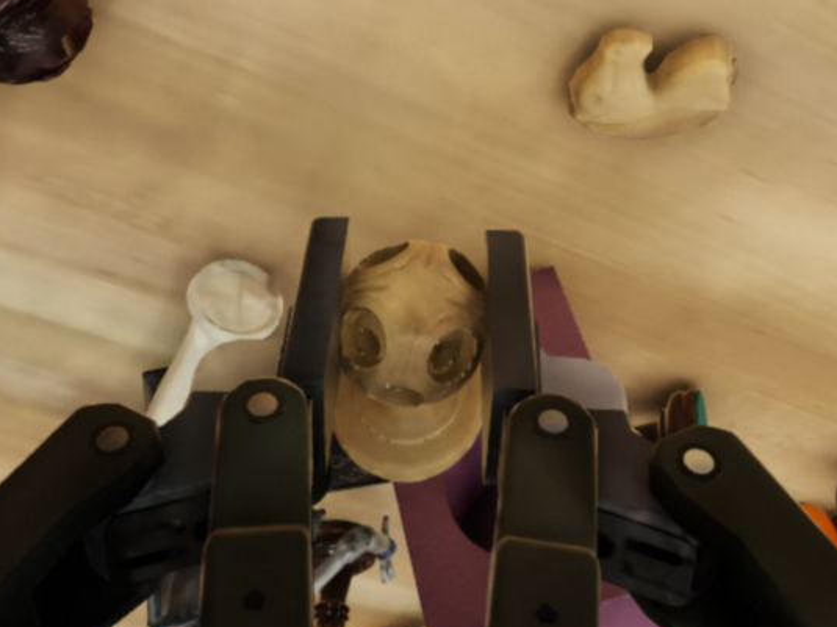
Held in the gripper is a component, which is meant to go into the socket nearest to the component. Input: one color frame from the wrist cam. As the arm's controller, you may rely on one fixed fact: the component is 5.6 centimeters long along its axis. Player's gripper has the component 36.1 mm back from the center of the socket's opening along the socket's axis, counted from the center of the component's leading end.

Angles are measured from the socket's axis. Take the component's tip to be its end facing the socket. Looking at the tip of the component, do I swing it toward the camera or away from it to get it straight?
Toward

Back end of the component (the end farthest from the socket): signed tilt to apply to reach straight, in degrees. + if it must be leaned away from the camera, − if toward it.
14.3°

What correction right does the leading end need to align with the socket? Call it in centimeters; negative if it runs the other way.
+2.06

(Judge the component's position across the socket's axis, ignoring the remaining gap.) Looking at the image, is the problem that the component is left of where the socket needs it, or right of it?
It's left of it.
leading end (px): (408, 404)
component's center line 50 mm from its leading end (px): (416, 308)

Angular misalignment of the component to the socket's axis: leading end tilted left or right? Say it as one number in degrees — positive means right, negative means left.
-6.8

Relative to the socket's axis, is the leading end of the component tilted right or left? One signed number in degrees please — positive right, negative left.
-6.8
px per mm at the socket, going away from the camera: 4.3
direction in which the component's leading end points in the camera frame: [-0.05, 0.52, 0.85]
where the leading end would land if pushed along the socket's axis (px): (429, 489)
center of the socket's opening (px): (523, 481)
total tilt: 15.8 degrees
